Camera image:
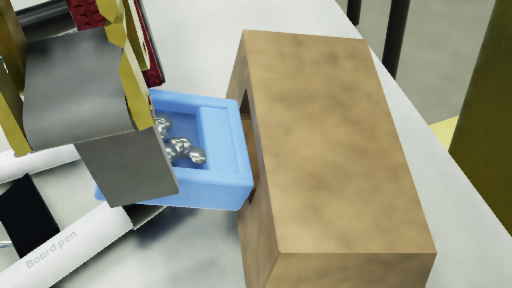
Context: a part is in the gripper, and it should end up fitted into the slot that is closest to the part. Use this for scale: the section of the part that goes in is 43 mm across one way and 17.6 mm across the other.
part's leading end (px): (239, 154)
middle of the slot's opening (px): (247, 145)
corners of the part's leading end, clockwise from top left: (238, 98), (256, 186), (240, 213), (225, 127)
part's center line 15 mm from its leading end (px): (201, 150)
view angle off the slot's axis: 77 degrees
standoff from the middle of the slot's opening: 2.7 mm
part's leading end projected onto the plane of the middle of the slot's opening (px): (246, 154)
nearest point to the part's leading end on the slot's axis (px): (241, 144)
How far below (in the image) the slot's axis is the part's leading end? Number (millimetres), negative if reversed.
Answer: 3.6
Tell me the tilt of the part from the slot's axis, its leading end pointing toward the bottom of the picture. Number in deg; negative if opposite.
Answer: 4
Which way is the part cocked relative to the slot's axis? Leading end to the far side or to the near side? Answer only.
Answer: far side
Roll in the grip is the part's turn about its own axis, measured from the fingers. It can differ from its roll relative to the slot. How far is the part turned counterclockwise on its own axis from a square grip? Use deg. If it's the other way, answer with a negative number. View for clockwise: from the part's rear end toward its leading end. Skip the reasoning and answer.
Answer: -1
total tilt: 8 degrees
